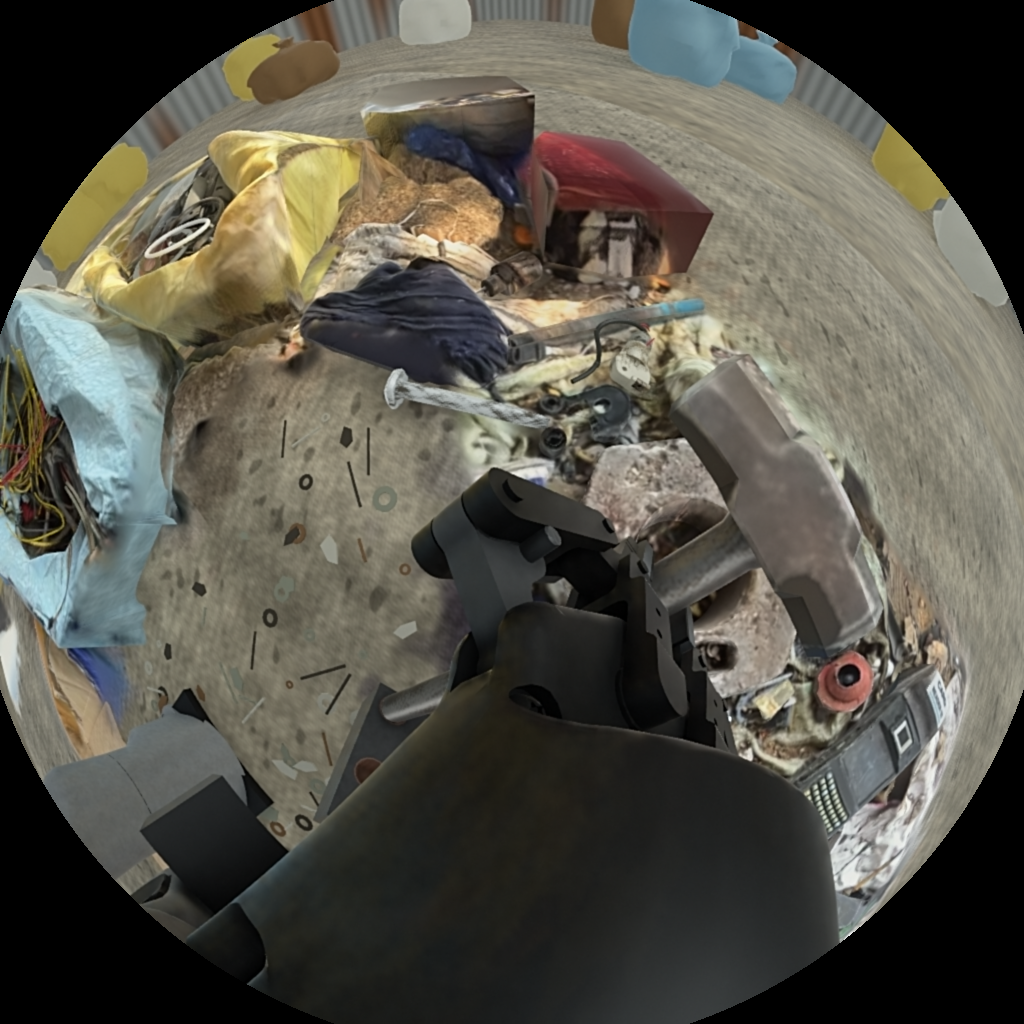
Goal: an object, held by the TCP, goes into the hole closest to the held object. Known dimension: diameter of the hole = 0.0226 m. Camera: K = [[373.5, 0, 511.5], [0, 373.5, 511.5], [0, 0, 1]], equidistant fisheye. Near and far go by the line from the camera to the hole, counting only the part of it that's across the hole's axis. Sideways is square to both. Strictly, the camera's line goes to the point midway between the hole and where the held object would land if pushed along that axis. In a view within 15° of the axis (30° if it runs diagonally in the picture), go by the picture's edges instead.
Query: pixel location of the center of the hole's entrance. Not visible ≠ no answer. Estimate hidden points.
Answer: (394, 710)

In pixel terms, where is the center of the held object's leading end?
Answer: (393, 709)

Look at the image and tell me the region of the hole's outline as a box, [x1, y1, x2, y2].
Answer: [380, 696, 407, 723]

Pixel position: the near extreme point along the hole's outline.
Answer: (385, 718)

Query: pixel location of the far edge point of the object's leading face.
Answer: (401, 701)

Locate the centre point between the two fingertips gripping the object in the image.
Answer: (648, 590)

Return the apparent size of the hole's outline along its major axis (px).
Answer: 30

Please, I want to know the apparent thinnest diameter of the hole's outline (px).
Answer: 23

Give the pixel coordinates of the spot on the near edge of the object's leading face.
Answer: (384, 716)

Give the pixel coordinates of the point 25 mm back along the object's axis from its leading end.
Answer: (409, 703)

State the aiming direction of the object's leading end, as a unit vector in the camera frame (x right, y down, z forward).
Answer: [-0.69, 0.54, 0.48]

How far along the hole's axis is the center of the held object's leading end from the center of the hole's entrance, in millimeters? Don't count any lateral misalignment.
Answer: 4.9 mm

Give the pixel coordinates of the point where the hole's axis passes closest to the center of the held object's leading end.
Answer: (396, 707)

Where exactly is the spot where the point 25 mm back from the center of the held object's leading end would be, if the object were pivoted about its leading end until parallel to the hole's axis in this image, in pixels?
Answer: (406, 696)

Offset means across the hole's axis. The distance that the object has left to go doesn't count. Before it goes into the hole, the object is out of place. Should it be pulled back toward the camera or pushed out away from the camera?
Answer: Pushed out

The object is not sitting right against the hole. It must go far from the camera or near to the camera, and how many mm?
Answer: Far from the camera, by 3.6 mm.

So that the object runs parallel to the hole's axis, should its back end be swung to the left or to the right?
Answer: Left

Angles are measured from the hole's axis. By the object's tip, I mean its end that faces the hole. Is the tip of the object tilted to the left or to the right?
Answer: The tip is tilted to the left.

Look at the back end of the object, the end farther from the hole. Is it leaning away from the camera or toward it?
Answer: Toward it

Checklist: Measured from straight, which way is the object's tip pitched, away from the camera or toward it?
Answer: The tip is pitched 5.2° away from the camera.
